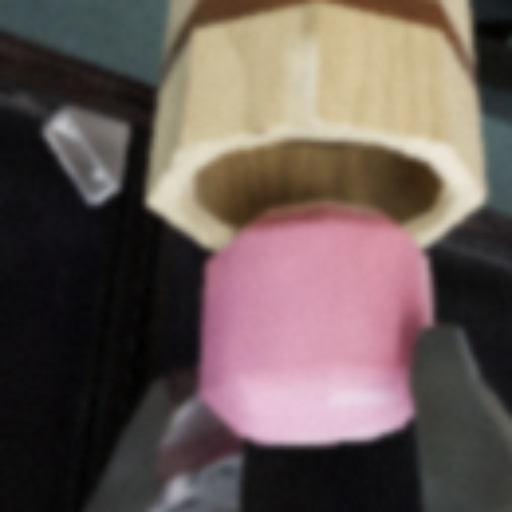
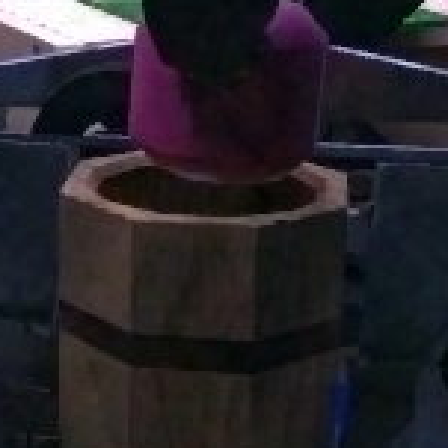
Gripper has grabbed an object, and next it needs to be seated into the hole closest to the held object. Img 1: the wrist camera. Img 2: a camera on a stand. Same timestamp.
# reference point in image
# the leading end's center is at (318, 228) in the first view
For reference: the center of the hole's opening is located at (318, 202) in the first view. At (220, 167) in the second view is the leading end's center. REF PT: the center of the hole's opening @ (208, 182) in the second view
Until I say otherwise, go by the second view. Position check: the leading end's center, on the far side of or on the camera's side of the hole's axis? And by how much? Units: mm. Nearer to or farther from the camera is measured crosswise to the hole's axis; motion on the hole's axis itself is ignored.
camera's side, 0.8 mm
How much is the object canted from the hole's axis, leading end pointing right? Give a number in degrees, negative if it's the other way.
-4
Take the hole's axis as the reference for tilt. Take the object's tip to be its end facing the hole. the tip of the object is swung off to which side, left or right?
left
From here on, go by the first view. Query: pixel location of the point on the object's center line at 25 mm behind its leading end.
(321, 430)
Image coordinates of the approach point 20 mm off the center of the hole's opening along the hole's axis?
(315, 356)
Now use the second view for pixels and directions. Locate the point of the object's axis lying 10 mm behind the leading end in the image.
(226, 102)
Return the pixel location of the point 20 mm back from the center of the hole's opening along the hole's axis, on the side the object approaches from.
(211, 52)
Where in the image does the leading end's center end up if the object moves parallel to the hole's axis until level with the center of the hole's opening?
(220, 184)
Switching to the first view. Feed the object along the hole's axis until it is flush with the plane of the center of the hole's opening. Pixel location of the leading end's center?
(319, 209)
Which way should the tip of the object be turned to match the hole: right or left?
Right
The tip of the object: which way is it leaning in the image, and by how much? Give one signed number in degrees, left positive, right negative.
2°
